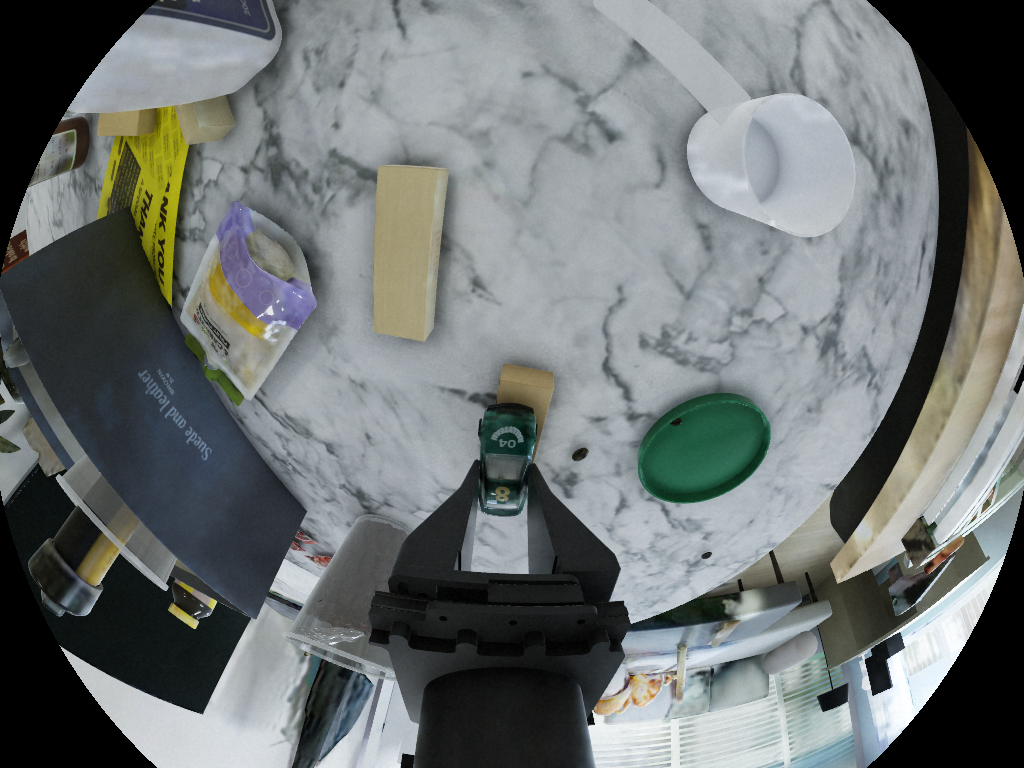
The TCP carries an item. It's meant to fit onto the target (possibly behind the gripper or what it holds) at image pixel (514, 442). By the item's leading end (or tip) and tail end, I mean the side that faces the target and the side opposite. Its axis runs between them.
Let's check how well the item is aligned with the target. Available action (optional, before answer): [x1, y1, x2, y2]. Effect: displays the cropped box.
[410, 340, 640, 570]
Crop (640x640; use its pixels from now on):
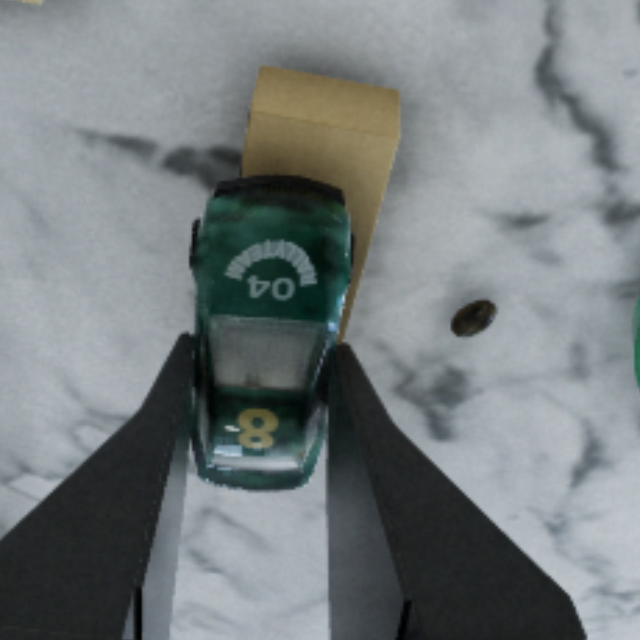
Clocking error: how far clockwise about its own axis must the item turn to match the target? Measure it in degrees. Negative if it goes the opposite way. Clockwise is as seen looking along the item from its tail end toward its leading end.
4.1
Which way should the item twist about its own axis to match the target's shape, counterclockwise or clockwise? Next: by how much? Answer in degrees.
Clockwise, 4.1 degrees
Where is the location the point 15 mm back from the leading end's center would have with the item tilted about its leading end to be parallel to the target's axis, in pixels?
(254, 370)
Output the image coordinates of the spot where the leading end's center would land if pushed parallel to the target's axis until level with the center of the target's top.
(267, 296)
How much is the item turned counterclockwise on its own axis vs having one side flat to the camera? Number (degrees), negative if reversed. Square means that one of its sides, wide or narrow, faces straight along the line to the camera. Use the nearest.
-3.4
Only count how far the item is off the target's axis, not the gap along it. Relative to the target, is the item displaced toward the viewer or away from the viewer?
Away from the viewer
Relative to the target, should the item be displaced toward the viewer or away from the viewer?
Toward the viewer
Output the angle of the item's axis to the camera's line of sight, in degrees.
43.1 degrees
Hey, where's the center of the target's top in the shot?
(290, 284)
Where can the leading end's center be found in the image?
(264, 309)
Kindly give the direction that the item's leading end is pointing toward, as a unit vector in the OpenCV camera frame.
[-0.01, -0.54, 0.84]
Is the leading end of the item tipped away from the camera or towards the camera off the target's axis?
Away
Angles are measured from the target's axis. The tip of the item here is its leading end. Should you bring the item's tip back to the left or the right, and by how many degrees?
The right, 6.1°
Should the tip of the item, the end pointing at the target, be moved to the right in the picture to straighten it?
Yes
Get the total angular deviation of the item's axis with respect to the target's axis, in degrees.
6.8 degrees
